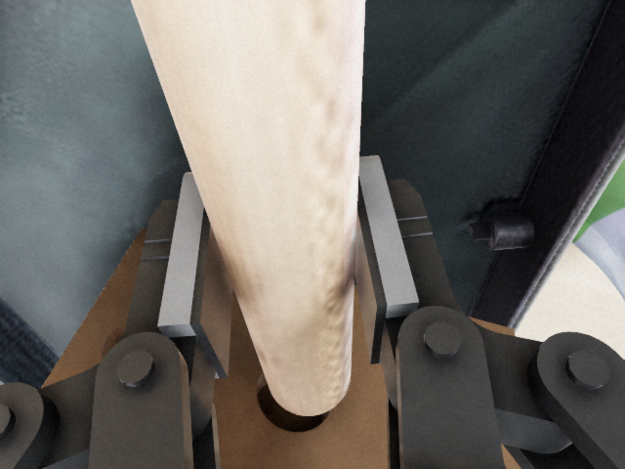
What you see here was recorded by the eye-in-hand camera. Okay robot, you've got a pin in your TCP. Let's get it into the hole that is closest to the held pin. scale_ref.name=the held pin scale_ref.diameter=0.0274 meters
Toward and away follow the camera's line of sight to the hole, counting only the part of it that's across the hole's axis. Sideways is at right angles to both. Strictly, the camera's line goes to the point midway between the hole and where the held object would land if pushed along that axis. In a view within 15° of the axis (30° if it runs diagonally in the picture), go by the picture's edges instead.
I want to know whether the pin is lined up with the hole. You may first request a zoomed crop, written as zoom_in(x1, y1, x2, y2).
zoom_in(160, 129, 500, 469)
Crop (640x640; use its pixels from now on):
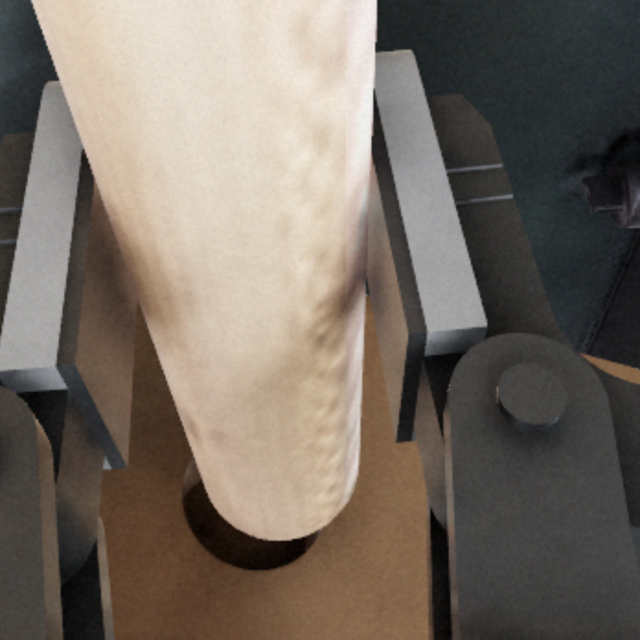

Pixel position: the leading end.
[280, 462]

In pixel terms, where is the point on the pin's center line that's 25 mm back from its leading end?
[271, 401]

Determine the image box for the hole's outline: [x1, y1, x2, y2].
[182, 426, 327, 570]

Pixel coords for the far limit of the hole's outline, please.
[281, 432]

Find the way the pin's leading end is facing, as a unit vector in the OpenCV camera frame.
[0.05, 0.62, 0.78]

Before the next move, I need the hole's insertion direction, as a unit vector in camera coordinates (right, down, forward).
[-0.19, 0.65, 0.73]

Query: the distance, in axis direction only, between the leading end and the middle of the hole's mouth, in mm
24

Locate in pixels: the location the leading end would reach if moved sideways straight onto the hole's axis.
[277, 440]

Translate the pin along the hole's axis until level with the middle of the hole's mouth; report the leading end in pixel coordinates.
[258, 515]

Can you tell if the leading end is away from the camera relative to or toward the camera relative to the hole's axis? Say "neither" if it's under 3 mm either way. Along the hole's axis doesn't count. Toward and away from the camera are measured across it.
toward

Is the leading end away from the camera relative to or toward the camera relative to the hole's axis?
toward

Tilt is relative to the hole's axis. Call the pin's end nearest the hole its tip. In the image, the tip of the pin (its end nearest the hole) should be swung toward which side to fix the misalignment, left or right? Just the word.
left

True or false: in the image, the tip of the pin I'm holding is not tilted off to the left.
True

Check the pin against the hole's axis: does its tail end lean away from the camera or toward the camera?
toward
